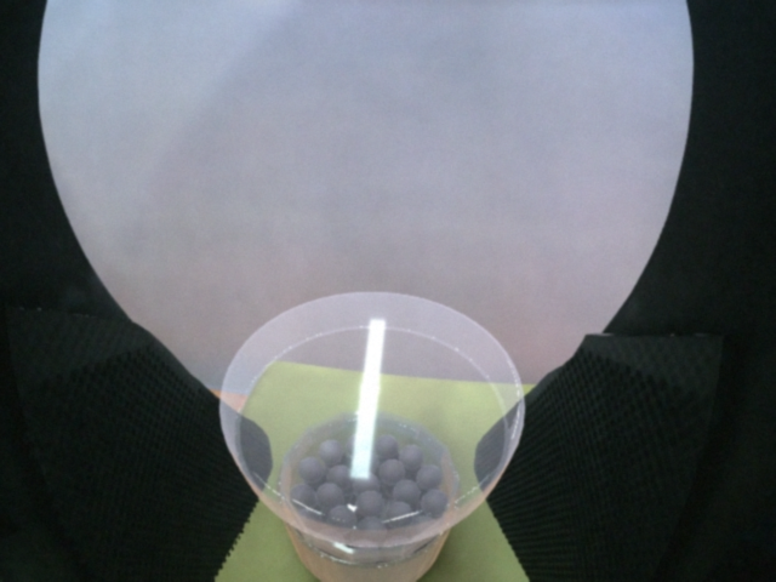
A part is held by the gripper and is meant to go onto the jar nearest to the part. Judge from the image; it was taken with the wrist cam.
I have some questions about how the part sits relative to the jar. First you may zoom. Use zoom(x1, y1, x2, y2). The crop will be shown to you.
zoom(160, 102, 640, 582)
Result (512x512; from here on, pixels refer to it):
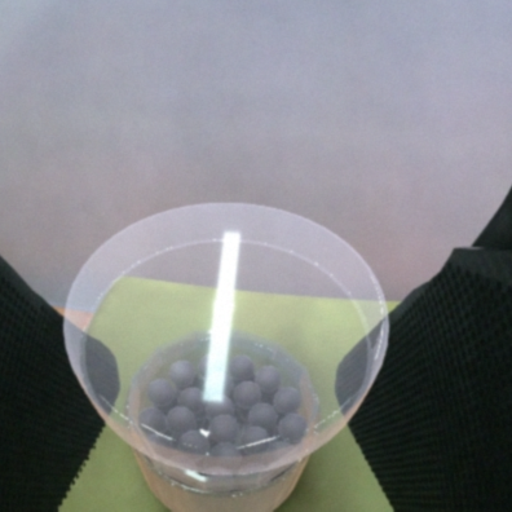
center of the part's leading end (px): (226, 331)
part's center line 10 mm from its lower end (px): (226, 298)
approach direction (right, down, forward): [-0.05, 0.89, 0.45]
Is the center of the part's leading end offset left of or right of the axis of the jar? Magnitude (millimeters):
0 mm
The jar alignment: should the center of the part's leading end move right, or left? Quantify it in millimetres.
0 mm
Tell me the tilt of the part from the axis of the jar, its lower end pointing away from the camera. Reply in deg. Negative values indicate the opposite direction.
6
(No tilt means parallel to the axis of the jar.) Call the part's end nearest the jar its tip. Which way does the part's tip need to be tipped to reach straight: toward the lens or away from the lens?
Toward the lens, by 6°.
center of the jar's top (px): (222, 395)
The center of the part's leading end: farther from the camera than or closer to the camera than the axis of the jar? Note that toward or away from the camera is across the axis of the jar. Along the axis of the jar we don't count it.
closer
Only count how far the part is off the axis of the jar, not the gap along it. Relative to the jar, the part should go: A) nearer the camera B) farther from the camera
B
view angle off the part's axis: 37°
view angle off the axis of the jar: 33°
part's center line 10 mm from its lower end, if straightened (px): (227, 294)
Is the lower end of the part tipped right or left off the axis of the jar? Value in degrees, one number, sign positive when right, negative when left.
1
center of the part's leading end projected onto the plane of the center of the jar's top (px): (223, 416)
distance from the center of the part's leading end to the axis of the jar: 7 mm
